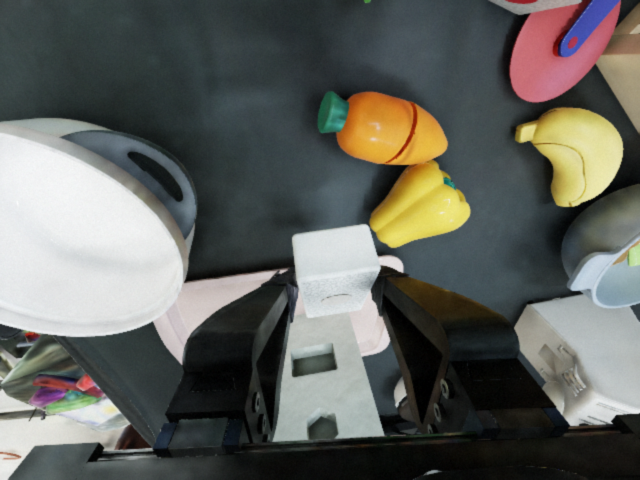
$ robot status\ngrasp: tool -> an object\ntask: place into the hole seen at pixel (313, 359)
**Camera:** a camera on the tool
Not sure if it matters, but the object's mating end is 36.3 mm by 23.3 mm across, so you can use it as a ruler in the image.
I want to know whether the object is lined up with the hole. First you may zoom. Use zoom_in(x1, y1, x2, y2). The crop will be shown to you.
zoom_in(230, 100, 530, 400)
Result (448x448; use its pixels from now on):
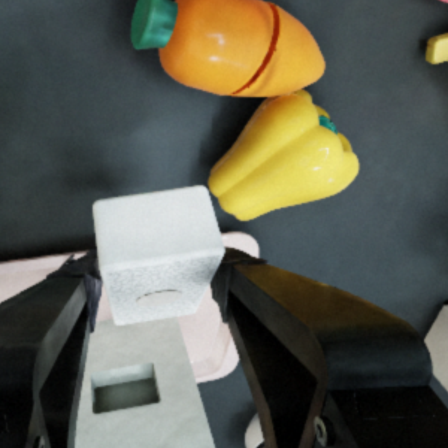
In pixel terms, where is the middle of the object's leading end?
[151, 294]
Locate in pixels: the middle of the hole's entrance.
[124, 387]
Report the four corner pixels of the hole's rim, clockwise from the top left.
[90, 373], [153, 362], [161, 402], [92, 414]
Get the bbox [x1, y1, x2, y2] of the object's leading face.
[110, 265, 195, 326]
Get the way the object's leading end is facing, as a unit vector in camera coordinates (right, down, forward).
[0.03, 0.48, 0.87]
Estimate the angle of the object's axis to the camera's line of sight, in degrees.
16
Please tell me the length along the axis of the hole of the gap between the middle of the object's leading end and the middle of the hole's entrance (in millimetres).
72.5
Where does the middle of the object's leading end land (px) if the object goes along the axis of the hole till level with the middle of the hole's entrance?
[157, 381]
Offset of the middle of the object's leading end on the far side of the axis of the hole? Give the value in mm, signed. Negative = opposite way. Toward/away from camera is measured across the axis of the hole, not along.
0.8
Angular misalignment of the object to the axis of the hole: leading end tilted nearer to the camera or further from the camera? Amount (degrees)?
25° further
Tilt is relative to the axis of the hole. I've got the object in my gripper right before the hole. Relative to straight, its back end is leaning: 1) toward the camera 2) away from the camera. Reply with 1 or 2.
1
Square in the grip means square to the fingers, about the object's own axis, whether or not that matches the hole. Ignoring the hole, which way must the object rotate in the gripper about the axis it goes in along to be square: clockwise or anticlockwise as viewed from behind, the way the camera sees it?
clockwise
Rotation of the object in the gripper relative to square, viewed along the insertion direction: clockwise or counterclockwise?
Counterclockwise
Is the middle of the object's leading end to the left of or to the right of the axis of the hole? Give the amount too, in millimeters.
18.8 mm right
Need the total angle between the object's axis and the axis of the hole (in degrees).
25
